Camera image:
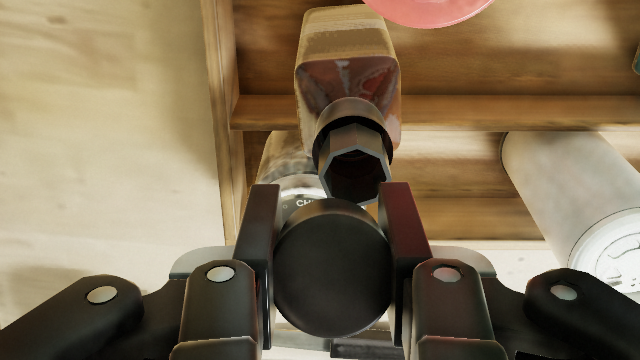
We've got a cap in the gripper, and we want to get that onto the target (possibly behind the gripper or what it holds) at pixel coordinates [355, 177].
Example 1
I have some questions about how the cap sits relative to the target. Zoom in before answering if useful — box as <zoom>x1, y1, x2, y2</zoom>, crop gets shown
<zoom>190, 90, 460, 360</zoom>
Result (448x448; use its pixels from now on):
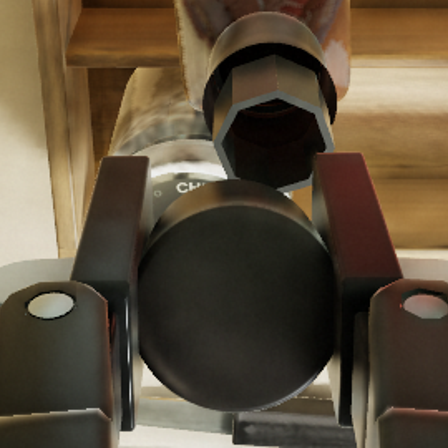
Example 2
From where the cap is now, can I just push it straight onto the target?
Not yet. Swing the cap's back end 19.3 degrees further from the camera, pivoting on its leading end. Shift the cap 7.2 mm to the right. Then slide it straight on.
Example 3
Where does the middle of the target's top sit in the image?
(274, 145)
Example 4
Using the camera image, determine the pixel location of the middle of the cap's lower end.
(234, 267)
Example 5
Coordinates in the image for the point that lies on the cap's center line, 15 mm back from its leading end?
(235, 300)
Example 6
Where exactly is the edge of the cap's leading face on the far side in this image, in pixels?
(238, 353)
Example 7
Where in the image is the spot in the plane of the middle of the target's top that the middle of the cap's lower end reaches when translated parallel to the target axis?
(233, 146)
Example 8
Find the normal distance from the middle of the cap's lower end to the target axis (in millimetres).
7.2
